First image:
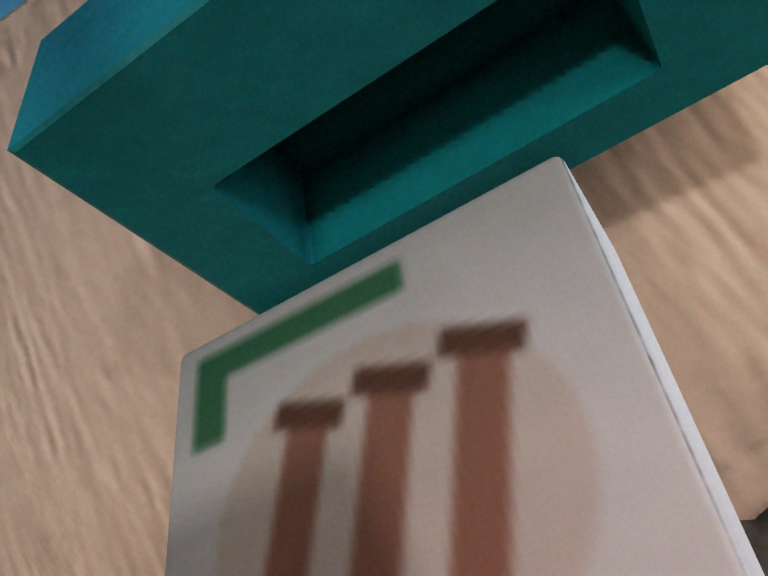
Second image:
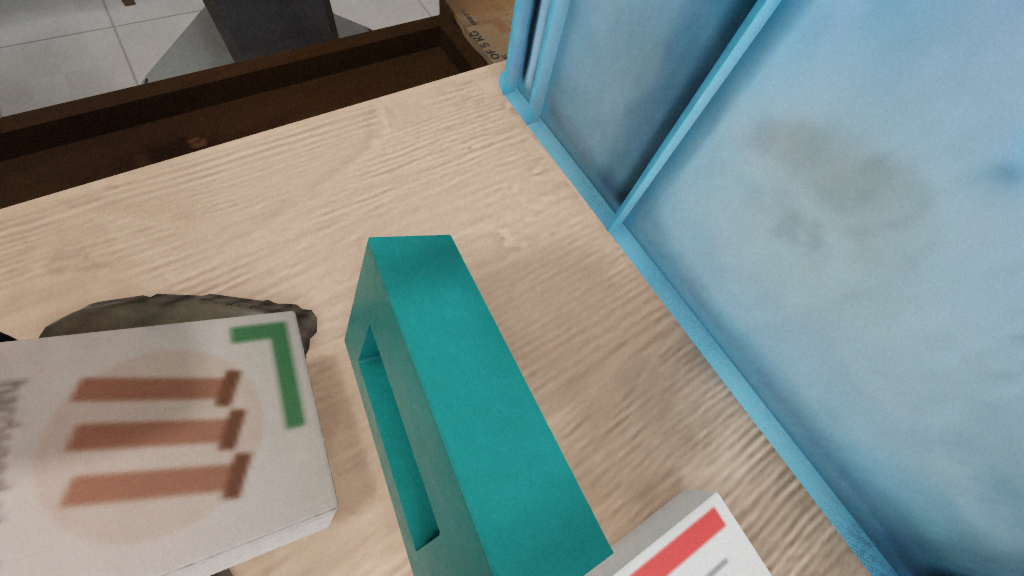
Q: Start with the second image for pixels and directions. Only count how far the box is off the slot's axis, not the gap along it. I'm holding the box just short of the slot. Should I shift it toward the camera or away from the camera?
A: I should shift it toward the camera.
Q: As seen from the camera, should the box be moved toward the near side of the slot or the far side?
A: near
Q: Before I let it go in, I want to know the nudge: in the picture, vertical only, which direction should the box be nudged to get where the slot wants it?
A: Down
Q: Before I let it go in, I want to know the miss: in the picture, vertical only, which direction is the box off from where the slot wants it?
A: Up
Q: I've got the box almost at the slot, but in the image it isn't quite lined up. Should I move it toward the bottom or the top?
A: bottom
